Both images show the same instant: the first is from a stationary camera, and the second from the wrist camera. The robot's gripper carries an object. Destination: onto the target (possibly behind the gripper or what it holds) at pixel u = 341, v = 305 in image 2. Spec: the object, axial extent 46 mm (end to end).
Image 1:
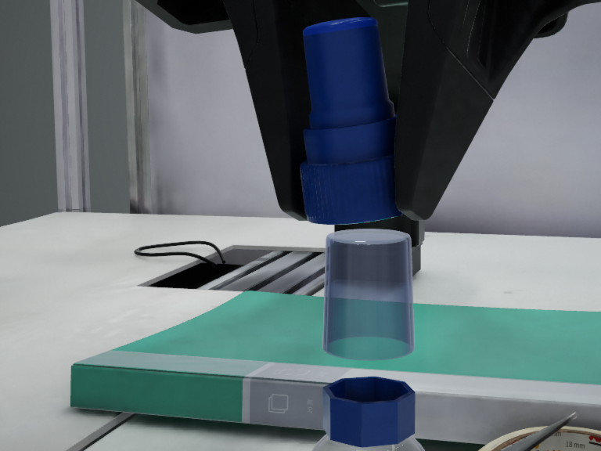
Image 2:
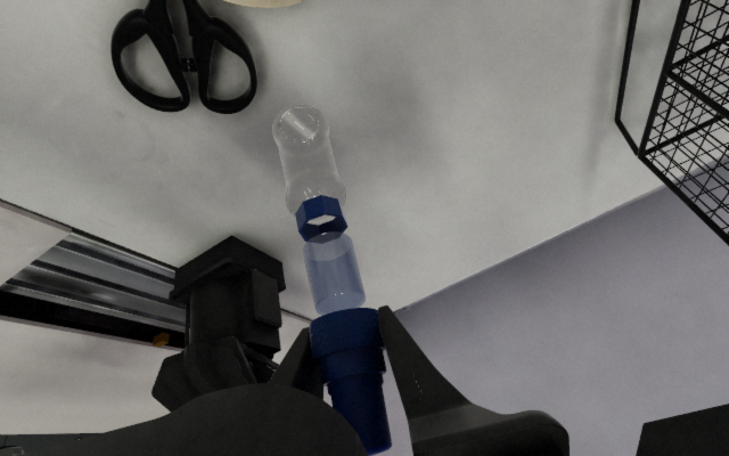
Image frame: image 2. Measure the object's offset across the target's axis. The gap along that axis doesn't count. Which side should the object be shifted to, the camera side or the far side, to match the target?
The camera side, 1.6 mm.
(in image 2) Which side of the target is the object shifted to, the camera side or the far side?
The far side, 1.6 mm.
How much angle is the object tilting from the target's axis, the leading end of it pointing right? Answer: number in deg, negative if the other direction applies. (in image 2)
4
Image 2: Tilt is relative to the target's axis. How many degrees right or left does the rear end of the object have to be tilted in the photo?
4° right.
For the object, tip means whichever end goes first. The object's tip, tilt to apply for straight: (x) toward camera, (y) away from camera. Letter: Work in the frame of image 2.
y
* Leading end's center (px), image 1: (364, 212)
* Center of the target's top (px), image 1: (368, 234)
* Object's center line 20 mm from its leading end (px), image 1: (353, 129)
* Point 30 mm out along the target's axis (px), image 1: (368, 109)
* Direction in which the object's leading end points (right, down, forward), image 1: [0.14, 0.97, 0.18]
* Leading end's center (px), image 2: (345, 319)
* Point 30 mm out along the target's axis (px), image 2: (358, 383)
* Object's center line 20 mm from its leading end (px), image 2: (353, 373)
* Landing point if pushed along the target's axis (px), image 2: (342, 306)
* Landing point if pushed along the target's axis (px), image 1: (364, 235)
